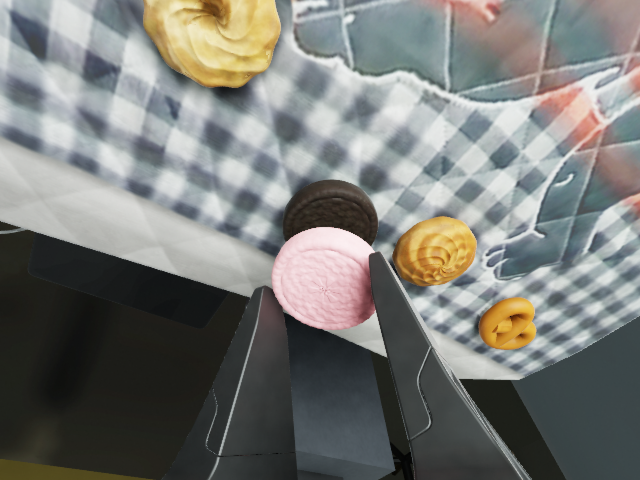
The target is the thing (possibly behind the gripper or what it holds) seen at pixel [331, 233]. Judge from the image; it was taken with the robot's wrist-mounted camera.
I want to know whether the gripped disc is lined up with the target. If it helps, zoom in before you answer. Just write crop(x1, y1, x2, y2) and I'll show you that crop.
crop(180, 180, 410, 410)
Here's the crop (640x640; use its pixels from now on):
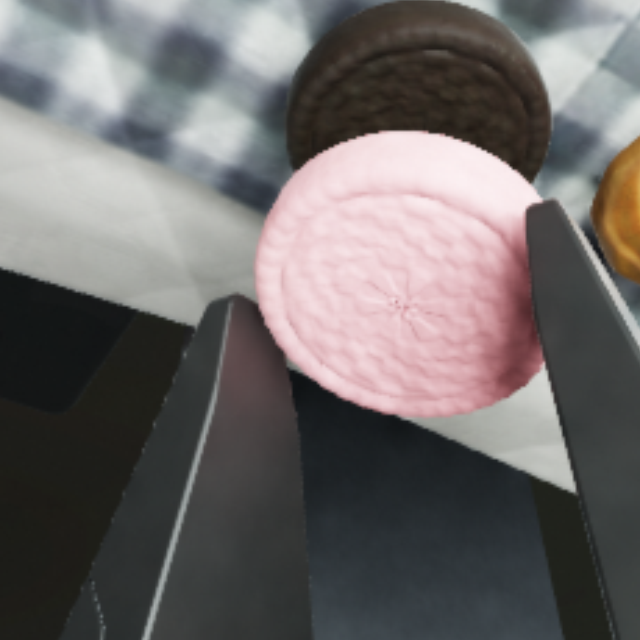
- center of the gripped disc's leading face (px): (415, 259)
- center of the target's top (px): (421, 147)
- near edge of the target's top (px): (405, 30)
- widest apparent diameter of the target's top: 264 px
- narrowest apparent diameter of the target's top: 212 px
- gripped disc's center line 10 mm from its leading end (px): (403, 306)
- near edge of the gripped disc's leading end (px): (401, 126)
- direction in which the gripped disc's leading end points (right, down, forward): [0.18, -0.49, 0.85]
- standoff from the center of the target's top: 25.3 mm
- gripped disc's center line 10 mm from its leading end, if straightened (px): (423, 314)
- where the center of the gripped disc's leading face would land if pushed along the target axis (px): (401, 147)

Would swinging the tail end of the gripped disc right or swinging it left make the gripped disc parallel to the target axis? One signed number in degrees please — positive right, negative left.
13.0

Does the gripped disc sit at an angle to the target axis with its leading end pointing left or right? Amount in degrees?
right, 13.0 degrees

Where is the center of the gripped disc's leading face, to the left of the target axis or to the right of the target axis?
left

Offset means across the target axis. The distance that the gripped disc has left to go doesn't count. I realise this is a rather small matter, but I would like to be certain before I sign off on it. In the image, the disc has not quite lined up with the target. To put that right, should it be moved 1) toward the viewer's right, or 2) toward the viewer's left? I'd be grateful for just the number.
1

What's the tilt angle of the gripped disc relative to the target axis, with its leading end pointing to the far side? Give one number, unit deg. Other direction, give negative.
8.6
